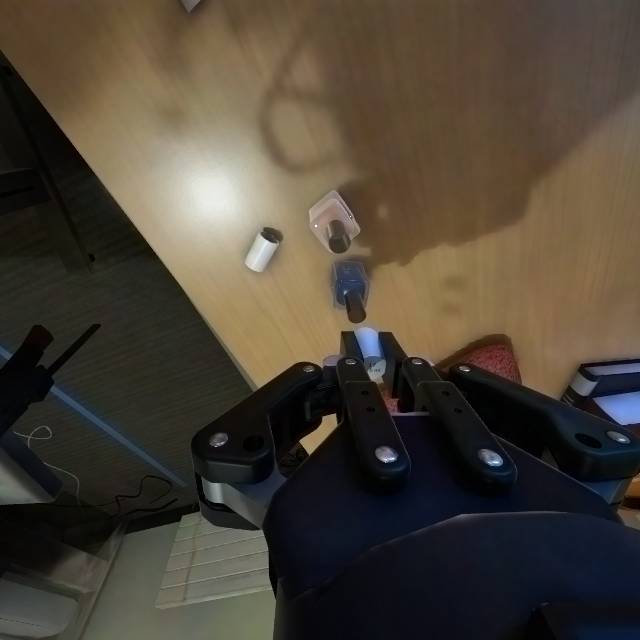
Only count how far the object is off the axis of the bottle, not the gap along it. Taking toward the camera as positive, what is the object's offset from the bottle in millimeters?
1.7 mm
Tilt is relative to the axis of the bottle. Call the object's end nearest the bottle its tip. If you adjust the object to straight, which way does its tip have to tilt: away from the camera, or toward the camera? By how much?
Toward the camera, 5 degrees
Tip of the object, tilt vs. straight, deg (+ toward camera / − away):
-5°
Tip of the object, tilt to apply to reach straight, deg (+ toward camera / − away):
5°
